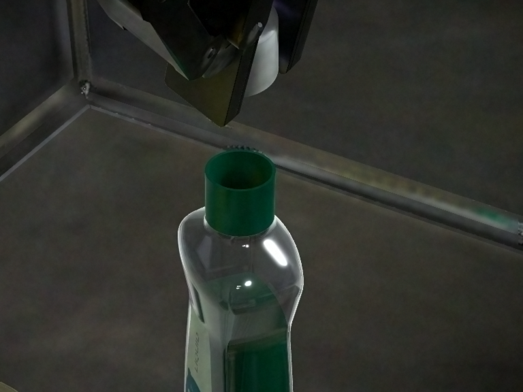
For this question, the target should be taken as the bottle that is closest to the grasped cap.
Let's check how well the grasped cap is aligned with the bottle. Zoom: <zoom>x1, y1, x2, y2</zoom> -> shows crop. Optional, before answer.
<zoom>70, 0, 340, 270</zoom>
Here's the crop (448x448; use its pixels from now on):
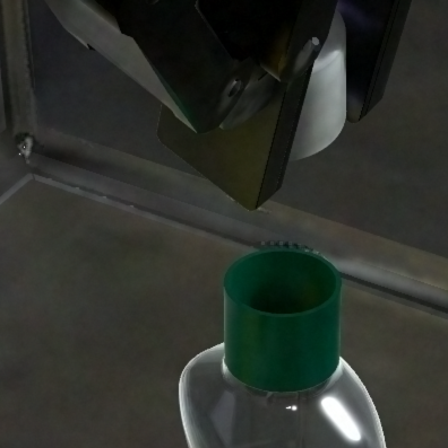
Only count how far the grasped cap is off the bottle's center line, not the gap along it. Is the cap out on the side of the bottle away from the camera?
Yes
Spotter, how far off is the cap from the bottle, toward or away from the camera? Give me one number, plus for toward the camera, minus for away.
-3 mm
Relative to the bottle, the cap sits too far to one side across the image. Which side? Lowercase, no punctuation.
left
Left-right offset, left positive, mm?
1 mm
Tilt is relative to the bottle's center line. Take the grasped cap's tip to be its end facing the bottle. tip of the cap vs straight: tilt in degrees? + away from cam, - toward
+12.4°
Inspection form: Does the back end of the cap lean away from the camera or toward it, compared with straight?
The back end leans 12.4° toward the camera.
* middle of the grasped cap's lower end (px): (276, 113)
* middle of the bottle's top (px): (282, 281)
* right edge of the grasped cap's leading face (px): (346, 113)
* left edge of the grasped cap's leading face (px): (206, 113)
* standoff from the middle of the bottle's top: 32 mm
